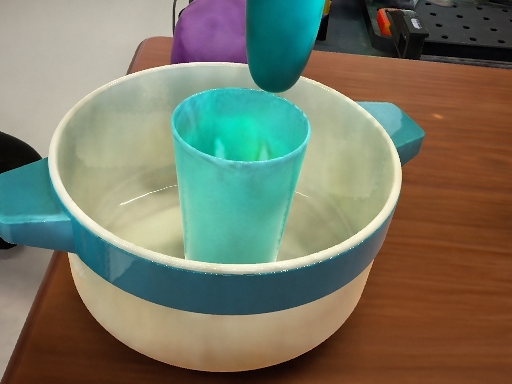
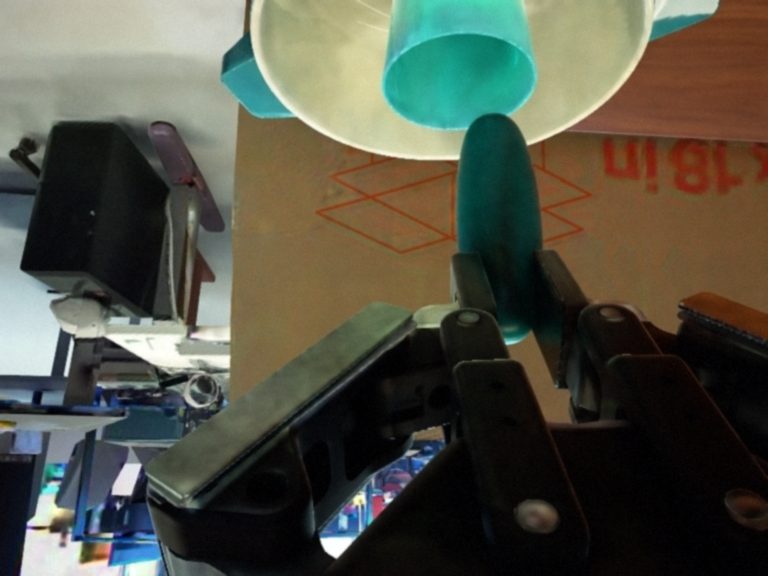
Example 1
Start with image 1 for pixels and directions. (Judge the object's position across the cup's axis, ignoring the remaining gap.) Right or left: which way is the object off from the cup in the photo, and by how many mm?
Right, 9.4 mm

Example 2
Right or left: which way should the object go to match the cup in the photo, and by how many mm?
Left, 9.4 mm

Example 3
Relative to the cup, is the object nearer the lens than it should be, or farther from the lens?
Farther

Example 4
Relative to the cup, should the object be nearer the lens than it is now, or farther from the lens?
Nearer

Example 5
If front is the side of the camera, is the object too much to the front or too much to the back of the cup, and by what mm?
Too much to the back, 2.5 mm.
